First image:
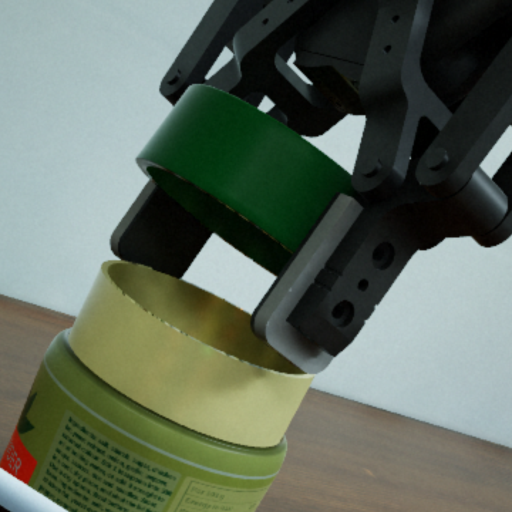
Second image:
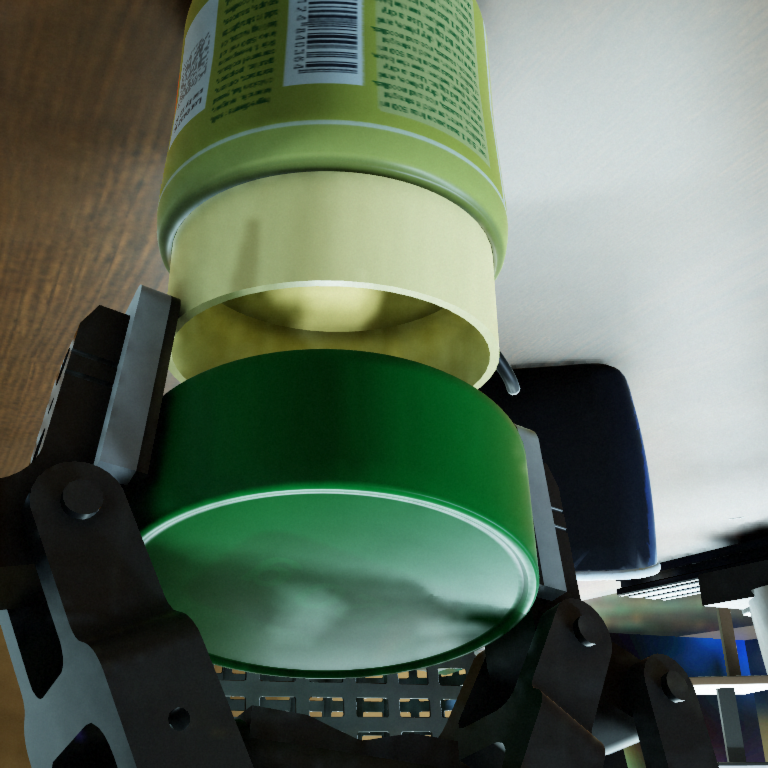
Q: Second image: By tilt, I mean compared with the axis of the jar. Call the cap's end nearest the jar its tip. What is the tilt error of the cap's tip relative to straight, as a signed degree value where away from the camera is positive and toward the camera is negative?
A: +16.8°
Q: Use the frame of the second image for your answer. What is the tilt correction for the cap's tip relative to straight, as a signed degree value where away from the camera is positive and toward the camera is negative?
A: -16.8°
